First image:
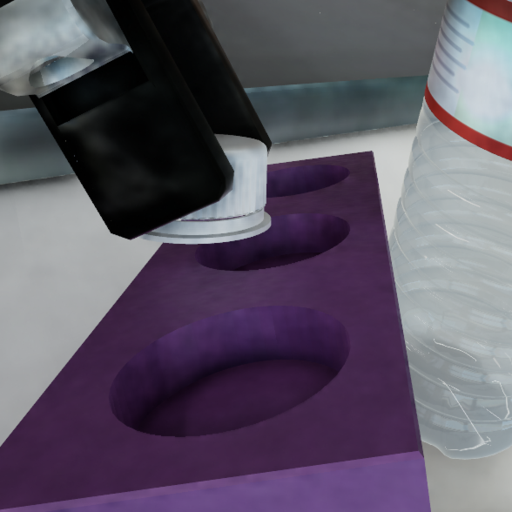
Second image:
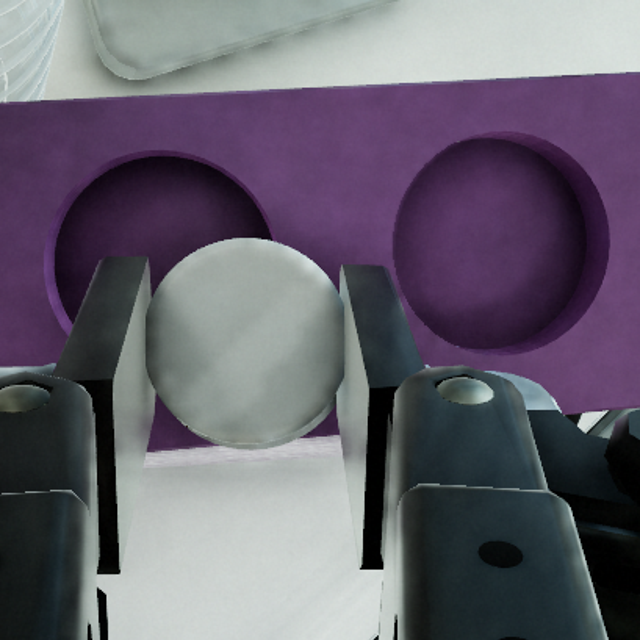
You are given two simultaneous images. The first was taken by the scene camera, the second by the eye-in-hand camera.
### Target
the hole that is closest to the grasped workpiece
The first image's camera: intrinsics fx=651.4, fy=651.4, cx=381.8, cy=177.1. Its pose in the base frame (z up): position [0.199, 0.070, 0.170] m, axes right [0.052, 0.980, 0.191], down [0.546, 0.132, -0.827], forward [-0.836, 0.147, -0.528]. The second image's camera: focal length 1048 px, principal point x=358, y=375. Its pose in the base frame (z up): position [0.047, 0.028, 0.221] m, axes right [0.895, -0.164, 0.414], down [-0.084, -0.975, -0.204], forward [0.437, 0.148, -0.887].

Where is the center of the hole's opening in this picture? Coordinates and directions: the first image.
x=273, y=239

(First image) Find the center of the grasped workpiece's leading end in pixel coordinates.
x=199, y=225

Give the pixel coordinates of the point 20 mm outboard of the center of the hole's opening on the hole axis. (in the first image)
x=257, y=147

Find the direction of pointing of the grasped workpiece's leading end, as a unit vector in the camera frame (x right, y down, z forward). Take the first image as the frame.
[-0.05, 0.98, 0.19]

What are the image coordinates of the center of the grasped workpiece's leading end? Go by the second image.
x=251, y=349

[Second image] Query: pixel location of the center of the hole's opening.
x=163, y=268

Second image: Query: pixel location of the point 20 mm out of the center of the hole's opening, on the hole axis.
x=156, y=271

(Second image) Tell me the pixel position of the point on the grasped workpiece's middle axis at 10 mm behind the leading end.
x=248, y=343

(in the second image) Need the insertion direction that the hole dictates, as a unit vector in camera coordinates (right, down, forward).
[-0.14, -0.12, 0.98]

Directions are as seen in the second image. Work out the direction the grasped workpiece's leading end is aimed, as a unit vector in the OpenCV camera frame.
[-0.06, 0.05, 1.00]

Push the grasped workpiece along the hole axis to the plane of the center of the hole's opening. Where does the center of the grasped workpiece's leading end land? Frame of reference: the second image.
x=249, y=344

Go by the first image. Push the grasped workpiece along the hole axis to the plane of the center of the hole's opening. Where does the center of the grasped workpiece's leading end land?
x=207, y=266

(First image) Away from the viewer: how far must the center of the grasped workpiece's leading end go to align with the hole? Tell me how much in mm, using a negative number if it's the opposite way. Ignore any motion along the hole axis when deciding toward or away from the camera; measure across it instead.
8.4

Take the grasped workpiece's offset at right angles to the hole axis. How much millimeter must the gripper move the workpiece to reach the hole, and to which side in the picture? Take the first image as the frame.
13.9 mm to the right

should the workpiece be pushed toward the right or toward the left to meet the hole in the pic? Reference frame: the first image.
toward the right

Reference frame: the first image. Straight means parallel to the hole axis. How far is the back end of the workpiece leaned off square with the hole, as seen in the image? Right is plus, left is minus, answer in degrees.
10.8°

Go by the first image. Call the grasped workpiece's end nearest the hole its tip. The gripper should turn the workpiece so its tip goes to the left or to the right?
So the tip goes to the right.

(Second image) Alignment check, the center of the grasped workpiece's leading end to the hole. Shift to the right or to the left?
Left

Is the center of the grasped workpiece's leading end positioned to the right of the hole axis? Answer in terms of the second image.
Yes
